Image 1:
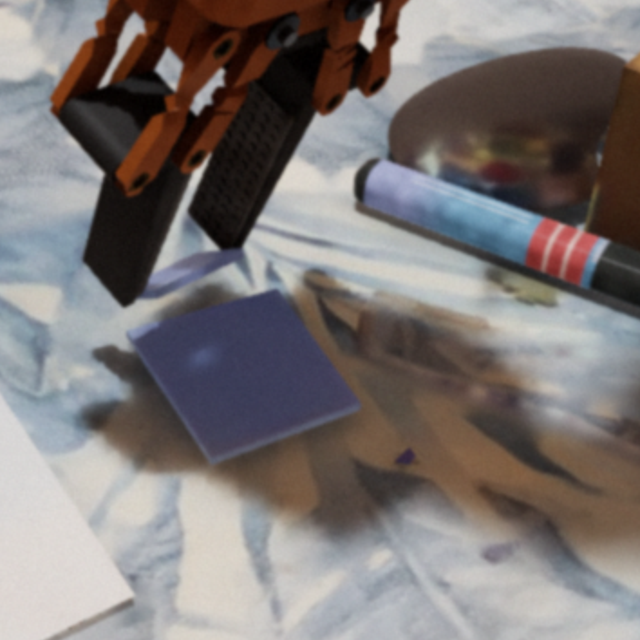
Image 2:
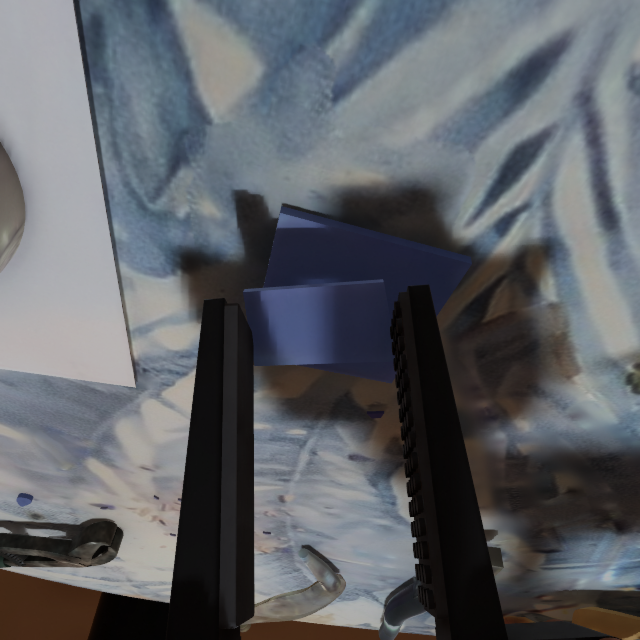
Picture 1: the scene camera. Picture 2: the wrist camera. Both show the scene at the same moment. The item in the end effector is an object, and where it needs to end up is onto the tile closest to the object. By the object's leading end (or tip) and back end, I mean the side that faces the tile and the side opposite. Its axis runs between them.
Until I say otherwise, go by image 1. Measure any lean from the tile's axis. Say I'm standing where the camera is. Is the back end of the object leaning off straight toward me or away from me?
Away

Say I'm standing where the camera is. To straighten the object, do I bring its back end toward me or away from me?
Toward

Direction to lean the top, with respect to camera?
Toward the camera.

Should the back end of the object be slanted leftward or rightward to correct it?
It should be slanted rightward.

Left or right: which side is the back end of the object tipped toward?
Left

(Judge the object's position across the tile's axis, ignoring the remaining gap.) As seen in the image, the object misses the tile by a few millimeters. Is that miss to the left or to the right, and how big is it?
To the left, 20 mm

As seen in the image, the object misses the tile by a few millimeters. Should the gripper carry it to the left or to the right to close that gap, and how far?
To the right, 20 mm

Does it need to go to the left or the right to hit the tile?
right

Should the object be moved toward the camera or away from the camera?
toward the camera

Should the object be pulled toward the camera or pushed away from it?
pulled

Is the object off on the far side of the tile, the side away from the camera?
Yes
